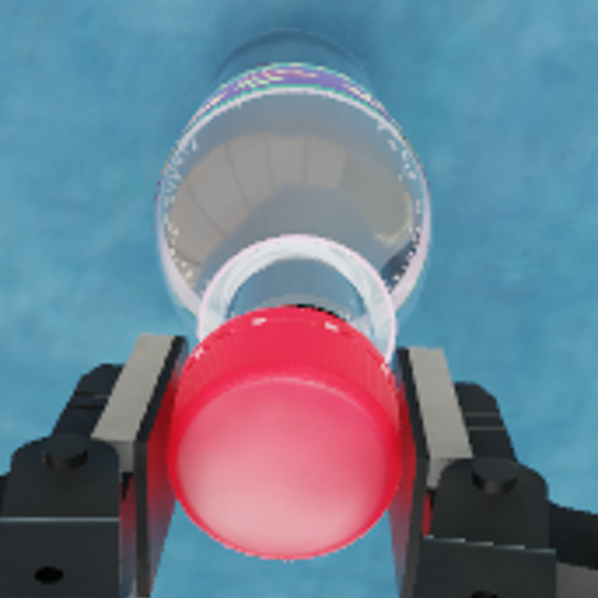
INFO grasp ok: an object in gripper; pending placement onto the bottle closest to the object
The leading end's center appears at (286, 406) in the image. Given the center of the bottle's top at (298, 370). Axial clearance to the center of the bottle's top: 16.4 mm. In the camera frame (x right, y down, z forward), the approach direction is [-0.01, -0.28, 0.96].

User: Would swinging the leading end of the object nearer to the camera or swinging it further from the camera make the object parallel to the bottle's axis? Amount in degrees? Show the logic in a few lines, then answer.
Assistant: Leading end at (286, 406)
10 mm back along its center line: (285, 444)
If it were straight, that would be at (287, 439)
The difference has a component of 5.0 px further from the camera
At about 6.81 px/mm, that's 5.0 / 6.81 = 0.7 mm
Its back end leans asin(0.7 / 10) = 4° that way, so its leading end points nearer to the camera
=> 4° further
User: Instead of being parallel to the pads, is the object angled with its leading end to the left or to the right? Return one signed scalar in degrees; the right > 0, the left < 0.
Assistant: -1
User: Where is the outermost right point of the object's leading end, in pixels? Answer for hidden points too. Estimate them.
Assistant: (397, 406)
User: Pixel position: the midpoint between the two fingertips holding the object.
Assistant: (286, 421)
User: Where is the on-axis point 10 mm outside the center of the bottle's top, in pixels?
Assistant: (299, 398)
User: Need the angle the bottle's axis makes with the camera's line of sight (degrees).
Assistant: 23
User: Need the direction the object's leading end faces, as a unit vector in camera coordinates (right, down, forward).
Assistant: [0.02, -0.35, 0.94]
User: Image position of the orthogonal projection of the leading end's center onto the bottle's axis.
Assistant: (300, 417)
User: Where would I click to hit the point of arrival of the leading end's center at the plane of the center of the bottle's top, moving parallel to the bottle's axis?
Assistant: (286, 361)
